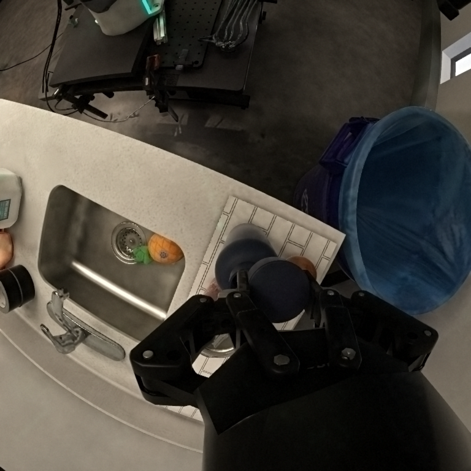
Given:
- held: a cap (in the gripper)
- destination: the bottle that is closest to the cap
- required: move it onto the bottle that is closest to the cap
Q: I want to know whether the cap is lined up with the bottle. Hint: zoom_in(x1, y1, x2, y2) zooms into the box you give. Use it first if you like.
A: zoom_in(180, 200, 330, 350)
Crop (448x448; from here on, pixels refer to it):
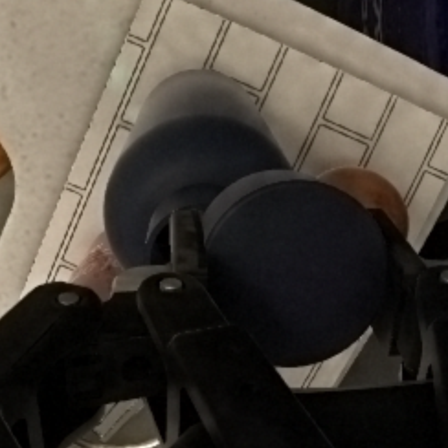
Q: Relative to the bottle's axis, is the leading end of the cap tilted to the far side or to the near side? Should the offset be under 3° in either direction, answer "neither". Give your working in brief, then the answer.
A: Leading end at (276, 251)
20 mm back along its center line: (290, 269)
If it were straight, that would be at (286, 283)
The difference has a component of 12.3 px to the near side
At about 3.99 px/mm, that's 12.3 / 3.99 = 3.1 mm
Its back end leans asin(3.1 / 20) = 9° that way, so its leading end points to the far side
Answer: far side
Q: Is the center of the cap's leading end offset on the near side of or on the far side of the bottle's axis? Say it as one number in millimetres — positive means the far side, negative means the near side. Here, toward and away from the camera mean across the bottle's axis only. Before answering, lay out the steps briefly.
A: Leading end at (276, 251), bottle at (204, 261)
Gap along the axis ≈ 27.4 mm
Pushed straight on, it lands at (265, 218)
Its miss has a component of 32.1 px to the near side
Scale that way ≈ 3.17 px/mm
Offset = 32.1 / 3.17 = 10.1 mm
Answer: -10.1
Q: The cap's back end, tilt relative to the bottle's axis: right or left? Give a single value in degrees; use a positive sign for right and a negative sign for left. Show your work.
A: Leading end at (276, 251)
20 mm back along its center line: (290, 269)
If it were straight, that would be at (286, 283)
The difference has a component of 5.5 px right
At about 4.42 px/mm, that's 5.5 / 4.42 = 1.2 mm
Its back end leans asin(1.2 / 20) = 3° that way, so its leading end points left
Answer: 3
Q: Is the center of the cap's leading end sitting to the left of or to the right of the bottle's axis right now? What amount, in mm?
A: 19.8 mm right
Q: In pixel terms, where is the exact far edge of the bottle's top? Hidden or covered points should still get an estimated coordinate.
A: (214, 315)
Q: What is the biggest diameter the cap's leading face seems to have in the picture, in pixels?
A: 166
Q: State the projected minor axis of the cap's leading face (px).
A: 158
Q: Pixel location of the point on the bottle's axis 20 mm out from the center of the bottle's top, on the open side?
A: (205, 288)
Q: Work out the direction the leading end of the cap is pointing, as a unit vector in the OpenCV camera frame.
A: [0.01, 0.01, 1.00]
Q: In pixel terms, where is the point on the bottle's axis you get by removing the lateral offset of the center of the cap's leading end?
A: (206, 300)
